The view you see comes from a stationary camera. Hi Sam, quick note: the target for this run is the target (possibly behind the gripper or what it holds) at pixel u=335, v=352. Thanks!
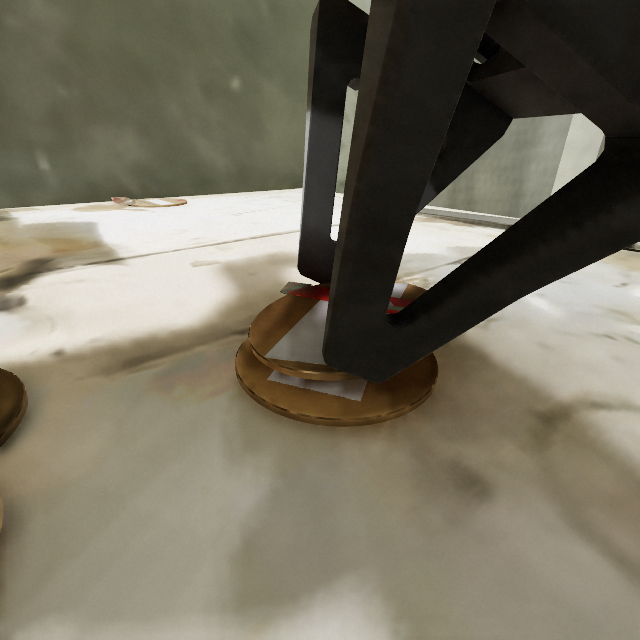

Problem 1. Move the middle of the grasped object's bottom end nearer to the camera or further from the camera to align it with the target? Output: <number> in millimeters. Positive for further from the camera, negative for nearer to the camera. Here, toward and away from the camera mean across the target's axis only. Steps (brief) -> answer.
Bottom at [346, 321], target at [335, 352]
Gap along the axis ≈ 7.3 mm
Pushed straight on, it lands at [345, 343]
Its miss has a component of 9.1 px further from the camera
Scale that way ≈ 1.72 px/mm
Offset = 9.1 / 1.72 = 5.3 mm
Final answer: -5.3
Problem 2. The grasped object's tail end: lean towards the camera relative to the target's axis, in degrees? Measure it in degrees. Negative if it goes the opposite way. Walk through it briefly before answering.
Bottom at [346, 321]
10 mm back along its center line: [342, 288]
If it were straight, that would be at [348, 288]
The difference has a component of 0.5 px nearer to the camera
At about 1.28 px/mm, that's 0.5 / 1.28 = 0.4 mm
Its tail end leans asin(0.4 / 10) = 2° that way, so its bottom points further from the camera
Final answer: 2
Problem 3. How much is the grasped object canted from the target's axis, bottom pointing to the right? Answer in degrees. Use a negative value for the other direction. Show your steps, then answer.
Bottom at [346, 321]
10 mm back along its center line: [342, 288]
If it were straight, that would be at [348, 288]
The difference has a component of 5.4 px to the left
At about 3.65 px/mm, that's 5.4 / 3.65 = 1.5 mm
Its tail end leans asin(1.5 / 10) = 9° that way, so its bottom points to the right
Final answer: 9
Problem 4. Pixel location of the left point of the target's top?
[238, 346]
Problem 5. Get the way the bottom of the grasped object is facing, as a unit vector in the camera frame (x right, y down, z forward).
[0.13, 0.88, 0.45]
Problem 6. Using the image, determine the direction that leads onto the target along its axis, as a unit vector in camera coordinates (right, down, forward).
[-0.02, 0.90, 0.43]
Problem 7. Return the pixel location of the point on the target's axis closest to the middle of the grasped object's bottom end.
[336, 328]
